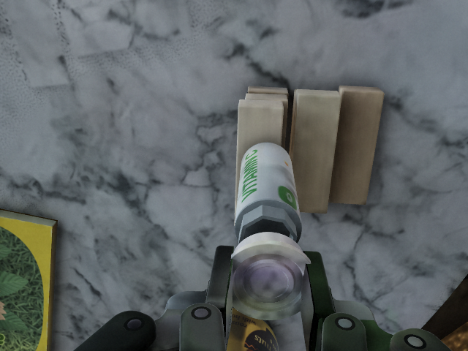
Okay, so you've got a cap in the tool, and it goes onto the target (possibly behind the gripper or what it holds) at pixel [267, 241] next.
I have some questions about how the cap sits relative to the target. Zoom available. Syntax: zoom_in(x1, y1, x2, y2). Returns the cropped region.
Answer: zoom_in(210, 180, 340, 310)
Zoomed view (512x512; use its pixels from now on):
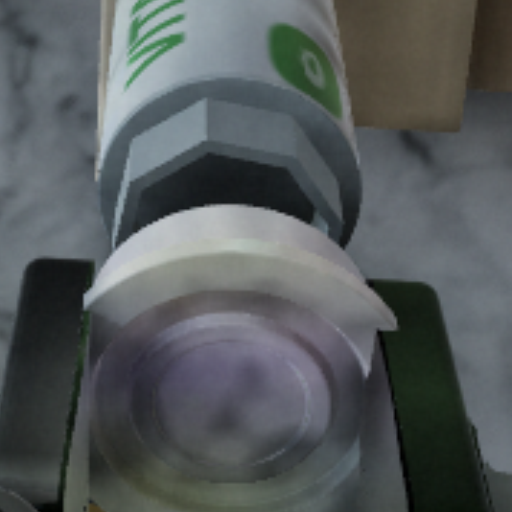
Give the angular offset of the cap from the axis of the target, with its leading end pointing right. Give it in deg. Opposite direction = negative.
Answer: 0
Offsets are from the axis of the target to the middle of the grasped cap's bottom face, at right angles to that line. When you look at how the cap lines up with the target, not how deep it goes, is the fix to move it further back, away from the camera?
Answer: No
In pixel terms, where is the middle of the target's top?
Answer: [226, 241]
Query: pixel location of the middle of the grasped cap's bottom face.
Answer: [229, 325]
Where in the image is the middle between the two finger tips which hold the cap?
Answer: [228, 350]
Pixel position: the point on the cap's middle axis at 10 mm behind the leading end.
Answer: [230, 388]
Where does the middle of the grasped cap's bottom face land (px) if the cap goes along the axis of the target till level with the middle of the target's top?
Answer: [228, 285]
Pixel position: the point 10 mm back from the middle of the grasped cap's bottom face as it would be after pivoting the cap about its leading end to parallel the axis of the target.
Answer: [230, 385]
